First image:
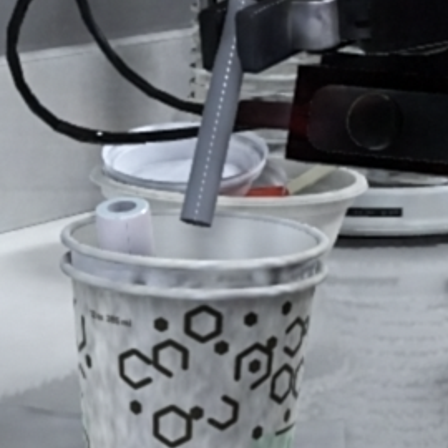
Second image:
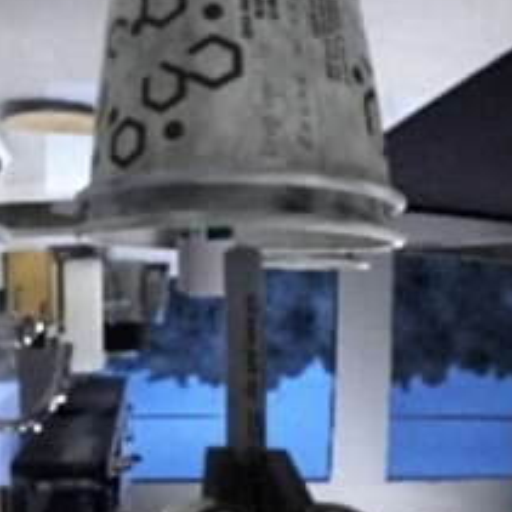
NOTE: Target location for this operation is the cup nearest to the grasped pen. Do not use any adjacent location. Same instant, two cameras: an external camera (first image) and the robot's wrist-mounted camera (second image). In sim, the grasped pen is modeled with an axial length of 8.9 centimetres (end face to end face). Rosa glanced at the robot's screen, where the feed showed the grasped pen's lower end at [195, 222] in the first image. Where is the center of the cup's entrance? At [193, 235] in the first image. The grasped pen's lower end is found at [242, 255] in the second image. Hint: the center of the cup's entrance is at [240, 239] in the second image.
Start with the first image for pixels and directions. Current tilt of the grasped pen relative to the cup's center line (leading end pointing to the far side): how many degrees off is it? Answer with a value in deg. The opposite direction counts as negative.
-21
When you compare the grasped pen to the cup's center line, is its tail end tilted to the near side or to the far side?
far side
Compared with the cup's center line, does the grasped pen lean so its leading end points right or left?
left
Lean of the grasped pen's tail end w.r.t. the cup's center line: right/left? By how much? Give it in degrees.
right, 10°
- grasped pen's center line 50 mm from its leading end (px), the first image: [226, 80]
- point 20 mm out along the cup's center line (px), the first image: [195, 176]
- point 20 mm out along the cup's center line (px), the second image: [240, 312]
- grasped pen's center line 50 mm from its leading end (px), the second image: [245, 435]
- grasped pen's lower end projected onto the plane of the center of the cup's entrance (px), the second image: [242, 240]
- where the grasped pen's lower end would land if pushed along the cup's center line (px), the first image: [195, 235]
